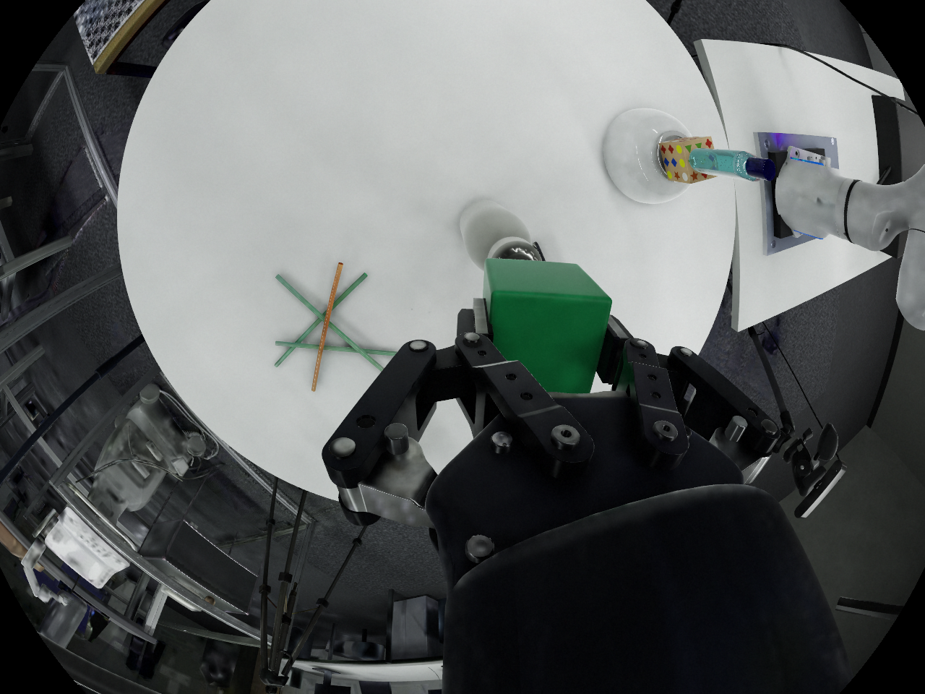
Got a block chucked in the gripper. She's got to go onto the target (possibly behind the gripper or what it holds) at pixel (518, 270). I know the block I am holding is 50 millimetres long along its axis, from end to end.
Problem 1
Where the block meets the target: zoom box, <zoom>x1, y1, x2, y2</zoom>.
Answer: <zoom>420, 200, 610, 390</zoom>
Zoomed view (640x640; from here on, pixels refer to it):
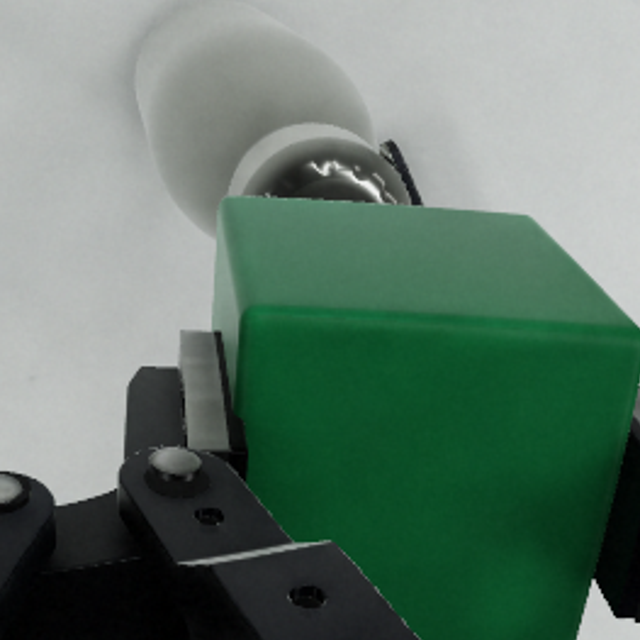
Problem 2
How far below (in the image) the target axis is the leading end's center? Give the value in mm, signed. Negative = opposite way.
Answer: -5.6
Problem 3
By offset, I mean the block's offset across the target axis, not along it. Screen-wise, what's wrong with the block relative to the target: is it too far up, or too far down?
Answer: It's too far up on the screen.
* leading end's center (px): (363, 352)
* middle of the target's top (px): (333, 236)
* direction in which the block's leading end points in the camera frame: [0.01, -0.50, 0.87]
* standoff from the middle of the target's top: 87.1 mm
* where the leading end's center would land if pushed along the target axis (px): (278, 212)
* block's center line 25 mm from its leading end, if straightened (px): (402, 418)
